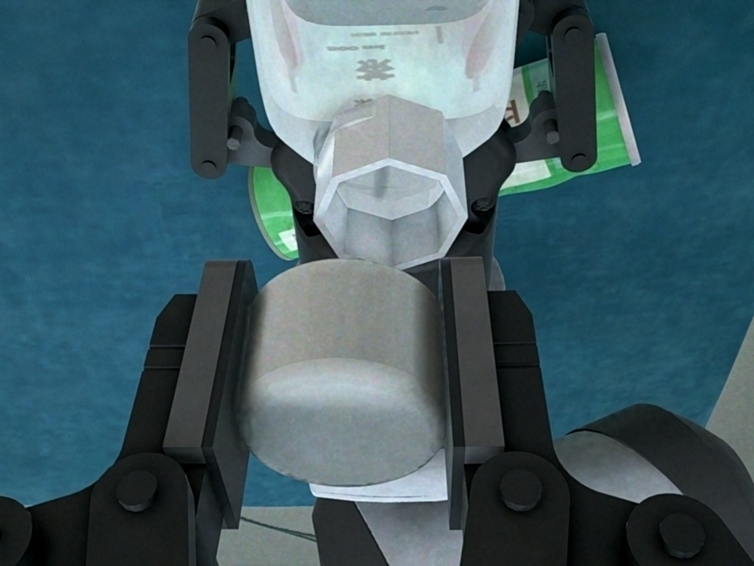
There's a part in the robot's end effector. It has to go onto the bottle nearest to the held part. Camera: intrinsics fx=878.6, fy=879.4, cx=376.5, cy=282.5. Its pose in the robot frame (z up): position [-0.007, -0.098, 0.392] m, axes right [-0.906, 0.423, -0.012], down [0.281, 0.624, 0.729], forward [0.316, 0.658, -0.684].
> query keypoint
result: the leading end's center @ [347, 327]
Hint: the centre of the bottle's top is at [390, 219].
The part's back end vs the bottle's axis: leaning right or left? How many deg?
0°

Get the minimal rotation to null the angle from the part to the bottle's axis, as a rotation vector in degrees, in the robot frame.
[0, 0, 0]

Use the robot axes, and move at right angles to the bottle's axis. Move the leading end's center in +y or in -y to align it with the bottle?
-y

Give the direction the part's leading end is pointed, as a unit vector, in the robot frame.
[0.00, 0.01, -1.00]

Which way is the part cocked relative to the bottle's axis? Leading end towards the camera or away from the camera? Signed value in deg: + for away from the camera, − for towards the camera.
0

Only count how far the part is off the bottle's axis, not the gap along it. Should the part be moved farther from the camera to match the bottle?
No

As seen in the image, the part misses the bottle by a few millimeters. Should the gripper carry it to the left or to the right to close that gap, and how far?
To the right, 7 mm

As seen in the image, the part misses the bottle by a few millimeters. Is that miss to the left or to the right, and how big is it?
To the left, 7 mm

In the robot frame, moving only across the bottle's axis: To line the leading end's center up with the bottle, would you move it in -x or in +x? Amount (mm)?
-x, 9 mm
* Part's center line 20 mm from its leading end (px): [341, 430]
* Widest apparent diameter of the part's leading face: 198 px
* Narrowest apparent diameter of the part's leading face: 129 px
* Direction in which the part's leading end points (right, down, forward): [0.02, -0.73, 0.69]
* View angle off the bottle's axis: 43°
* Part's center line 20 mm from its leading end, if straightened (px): [342, 430]
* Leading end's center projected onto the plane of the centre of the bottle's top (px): [351, 249]
